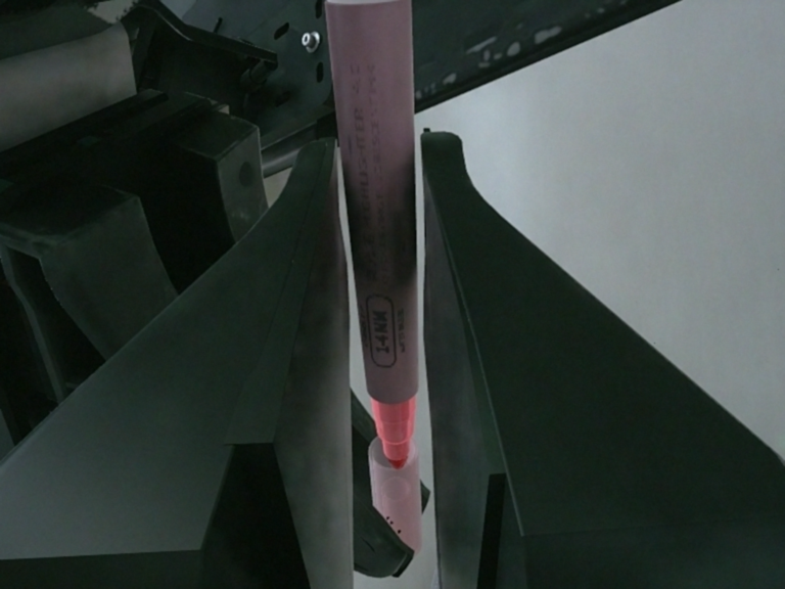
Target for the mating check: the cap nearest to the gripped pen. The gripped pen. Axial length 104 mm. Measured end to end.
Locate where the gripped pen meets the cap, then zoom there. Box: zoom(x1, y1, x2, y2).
zoom(280, 379, 490, 589)
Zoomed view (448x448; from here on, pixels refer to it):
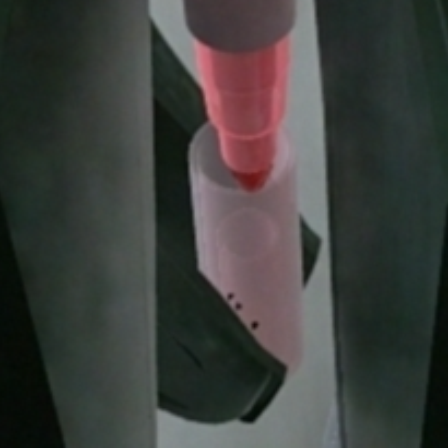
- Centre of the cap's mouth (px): (242, 151)
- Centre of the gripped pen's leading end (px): (251, 190)
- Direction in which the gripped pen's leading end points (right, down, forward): [0.05, 0.83, 0.56]
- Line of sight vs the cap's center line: 40 deg
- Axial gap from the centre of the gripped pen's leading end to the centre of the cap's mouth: 0.0029 m
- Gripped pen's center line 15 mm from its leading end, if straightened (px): (245, 97)
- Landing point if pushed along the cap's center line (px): (252, 206)
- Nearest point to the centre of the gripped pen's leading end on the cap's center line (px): (241, 135)

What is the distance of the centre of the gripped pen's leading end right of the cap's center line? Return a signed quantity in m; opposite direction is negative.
+0.0007

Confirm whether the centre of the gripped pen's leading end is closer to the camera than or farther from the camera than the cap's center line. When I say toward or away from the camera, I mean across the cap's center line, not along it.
Closer

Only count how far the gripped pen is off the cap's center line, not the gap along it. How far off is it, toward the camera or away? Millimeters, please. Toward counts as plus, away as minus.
+7.8 mm

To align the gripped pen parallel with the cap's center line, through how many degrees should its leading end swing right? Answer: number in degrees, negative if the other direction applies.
0
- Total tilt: 1 deg
